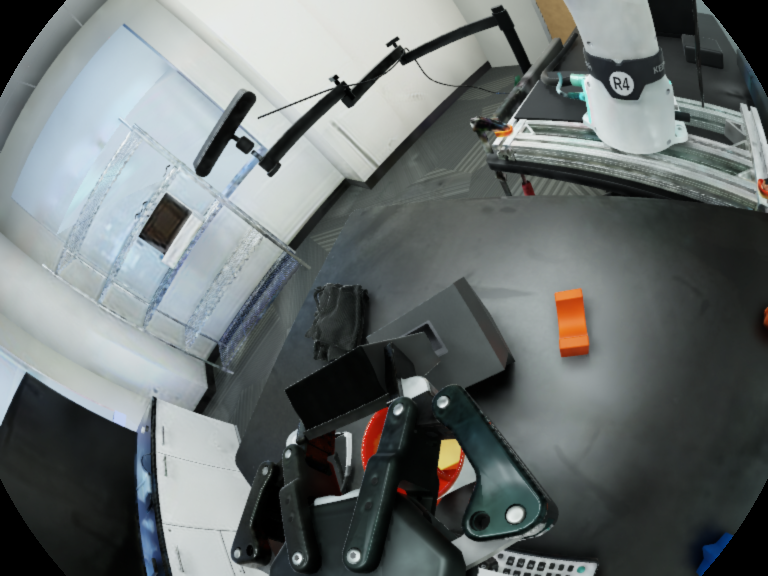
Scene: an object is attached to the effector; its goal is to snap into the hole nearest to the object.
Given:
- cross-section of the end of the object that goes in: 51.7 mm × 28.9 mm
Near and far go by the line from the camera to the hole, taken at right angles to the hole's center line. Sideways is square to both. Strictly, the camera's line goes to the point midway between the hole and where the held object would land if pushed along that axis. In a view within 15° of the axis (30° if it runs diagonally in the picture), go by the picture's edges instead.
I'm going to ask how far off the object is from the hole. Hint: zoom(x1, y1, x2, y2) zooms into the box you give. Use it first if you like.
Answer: zoom(280, 320, 500, 540)
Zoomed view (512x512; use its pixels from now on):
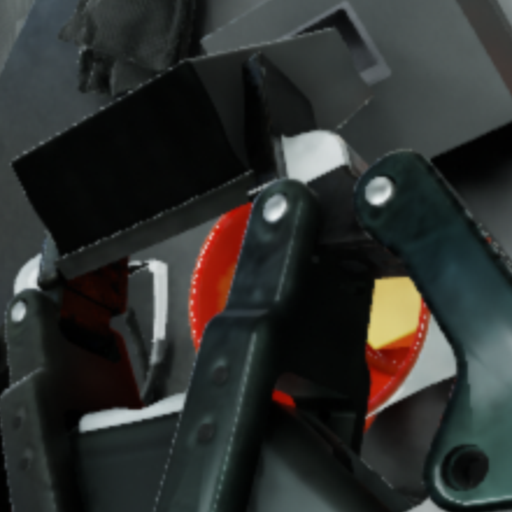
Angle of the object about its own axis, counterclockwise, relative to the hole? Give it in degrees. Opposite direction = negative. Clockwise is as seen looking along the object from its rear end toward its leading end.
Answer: 1.2
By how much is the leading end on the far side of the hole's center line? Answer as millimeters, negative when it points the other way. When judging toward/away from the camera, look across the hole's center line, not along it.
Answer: -0.5
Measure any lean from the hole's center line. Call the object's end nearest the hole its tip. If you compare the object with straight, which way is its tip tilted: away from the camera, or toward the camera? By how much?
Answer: Away from the camera, 15.4 degrees
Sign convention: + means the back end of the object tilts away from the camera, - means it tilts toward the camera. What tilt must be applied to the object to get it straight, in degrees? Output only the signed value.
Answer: +15.4
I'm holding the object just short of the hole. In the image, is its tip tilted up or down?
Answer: Down
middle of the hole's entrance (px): (309, 69)
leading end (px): (296, 94)
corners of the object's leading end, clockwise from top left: (221, 92), (336, 25), (375, 94), (257, 158)
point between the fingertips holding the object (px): (176, 125)
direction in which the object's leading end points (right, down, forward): [0.35, 0.09, 0.93]
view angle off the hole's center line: 30.5 degrees
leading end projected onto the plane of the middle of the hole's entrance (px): (316, 74)
